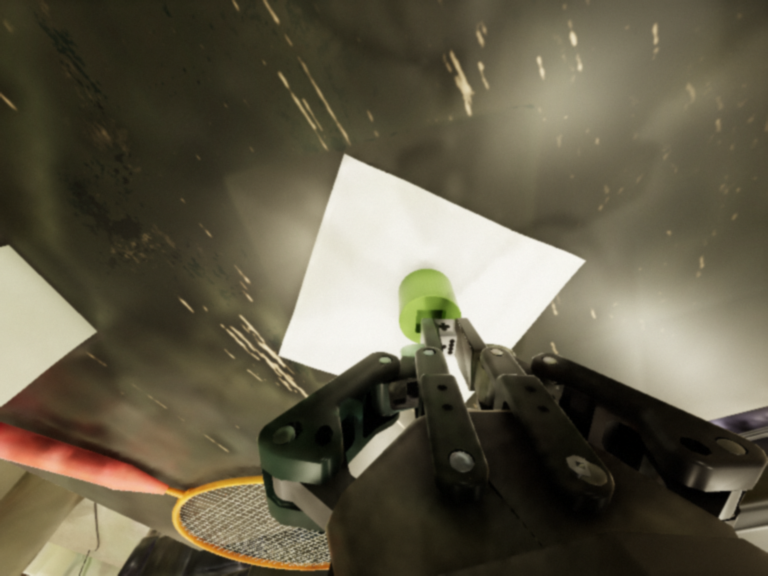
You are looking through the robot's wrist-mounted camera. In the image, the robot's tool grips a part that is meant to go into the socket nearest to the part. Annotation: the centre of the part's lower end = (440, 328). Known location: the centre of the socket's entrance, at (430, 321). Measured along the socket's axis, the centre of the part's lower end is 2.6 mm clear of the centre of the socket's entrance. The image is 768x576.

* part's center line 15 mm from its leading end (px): (443, 346)
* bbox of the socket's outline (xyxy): [415, 309, 446, 333]
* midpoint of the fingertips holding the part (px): (443, 334)
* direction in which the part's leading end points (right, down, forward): [0.02, -0.51, 0.86]
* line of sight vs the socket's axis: 38.2 deg
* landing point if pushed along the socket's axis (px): (439, 326)
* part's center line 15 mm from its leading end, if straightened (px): (443, 346)
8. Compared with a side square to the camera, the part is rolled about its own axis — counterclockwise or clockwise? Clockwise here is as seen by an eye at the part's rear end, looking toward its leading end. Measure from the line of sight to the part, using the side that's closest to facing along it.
clockwise
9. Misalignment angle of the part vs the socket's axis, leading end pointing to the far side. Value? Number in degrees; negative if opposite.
0.2
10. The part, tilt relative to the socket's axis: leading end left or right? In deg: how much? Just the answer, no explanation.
left, 0.6 deg
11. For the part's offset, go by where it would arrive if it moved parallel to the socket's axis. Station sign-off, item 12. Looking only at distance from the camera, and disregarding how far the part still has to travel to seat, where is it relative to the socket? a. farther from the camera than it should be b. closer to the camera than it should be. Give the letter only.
a
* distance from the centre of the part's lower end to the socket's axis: 0.7 cm
